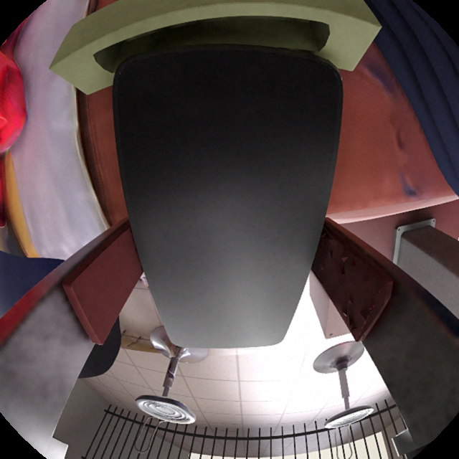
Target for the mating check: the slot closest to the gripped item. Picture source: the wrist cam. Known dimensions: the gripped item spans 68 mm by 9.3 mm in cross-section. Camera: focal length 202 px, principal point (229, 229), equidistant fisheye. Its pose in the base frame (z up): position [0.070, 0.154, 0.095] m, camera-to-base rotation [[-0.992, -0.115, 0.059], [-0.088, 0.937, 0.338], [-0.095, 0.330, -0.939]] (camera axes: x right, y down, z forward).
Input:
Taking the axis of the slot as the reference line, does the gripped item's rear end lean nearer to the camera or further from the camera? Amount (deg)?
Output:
Further, 27 degrees
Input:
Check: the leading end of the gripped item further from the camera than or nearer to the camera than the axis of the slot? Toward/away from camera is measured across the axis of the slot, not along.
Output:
Further
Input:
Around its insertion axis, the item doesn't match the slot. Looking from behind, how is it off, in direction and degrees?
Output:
Clockwise by 8°
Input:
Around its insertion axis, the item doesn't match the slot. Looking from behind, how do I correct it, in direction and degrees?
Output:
Counter-clockwise by 8°
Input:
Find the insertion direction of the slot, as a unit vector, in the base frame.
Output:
[0.11, -0.95, -0.28]
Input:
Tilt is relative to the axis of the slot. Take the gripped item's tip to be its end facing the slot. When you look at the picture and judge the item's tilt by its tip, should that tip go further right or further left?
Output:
The tip should go further right.
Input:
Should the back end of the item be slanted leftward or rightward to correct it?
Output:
It should be slanted leftward.
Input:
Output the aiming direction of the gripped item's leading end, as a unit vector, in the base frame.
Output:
[0.06, -0.98, 0.19]
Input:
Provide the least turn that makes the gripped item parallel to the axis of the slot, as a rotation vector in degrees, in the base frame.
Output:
[27, 2, 3]
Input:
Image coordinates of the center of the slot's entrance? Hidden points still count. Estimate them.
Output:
(202, 35)
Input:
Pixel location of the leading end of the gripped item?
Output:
(229, 46)
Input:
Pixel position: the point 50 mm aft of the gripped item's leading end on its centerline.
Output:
(227, 205)
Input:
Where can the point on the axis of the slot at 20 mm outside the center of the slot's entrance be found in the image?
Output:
(197, 84)
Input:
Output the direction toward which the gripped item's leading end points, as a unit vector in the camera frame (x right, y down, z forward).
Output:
[0.01, -0.86, -0.51]
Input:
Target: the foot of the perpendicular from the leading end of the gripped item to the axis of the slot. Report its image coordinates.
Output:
(201, 42)
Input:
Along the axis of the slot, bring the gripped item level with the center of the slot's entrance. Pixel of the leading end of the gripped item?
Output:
(229, 39)
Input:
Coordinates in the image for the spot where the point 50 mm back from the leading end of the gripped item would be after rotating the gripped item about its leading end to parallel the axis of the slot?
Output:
(229, 225)
